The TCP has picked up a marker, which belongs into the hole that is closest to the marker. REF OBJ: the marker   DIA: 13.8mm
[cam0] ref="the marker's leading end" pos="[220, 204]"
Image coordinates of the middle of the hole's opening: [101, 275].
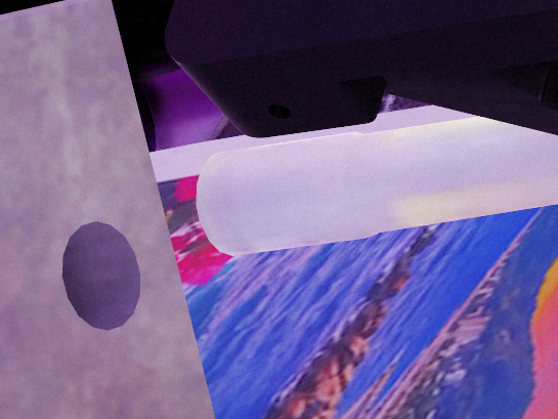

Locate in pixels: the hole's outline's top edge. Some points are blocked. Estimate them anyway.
[91, 221]
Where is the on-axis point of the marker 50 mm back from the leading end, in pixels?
[540, 155]
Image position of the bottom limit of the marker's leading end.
[229, 256]
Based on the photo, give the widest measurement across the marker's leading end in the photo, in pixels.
103 px
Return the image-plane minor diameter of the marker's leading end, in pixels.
60 px
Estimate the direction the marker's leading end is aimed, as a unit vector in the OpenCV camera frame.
[-0.83, 0.11, 0.55]
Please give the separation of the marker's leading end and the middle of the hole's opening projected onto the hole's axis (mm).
22.4 mm
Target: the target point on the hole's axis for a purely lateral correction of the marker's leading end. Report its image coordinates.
[220, 253]
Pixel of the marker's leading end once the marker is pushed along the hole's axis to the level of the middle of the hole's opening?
[102, 228]
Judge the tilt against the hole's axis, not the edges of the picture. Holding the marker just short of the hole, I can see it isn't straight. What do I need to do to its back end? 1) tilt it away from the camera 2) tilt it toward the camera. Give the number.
2
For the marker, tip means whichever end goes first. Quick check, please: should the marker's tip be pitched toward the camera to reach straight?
No
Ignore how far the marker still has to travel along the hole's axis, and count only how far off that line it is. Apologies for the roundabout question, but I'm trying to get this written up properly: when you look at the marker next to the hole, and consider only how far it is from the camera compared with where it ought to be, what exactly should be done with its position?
Move it closer to the camera
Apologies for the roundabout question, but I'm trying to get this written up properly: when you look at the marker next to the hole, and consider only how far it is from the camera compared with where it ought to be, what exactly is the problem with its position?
It's too far from the camera
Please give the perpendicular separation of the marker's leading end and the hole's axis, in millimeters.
6.6 mm
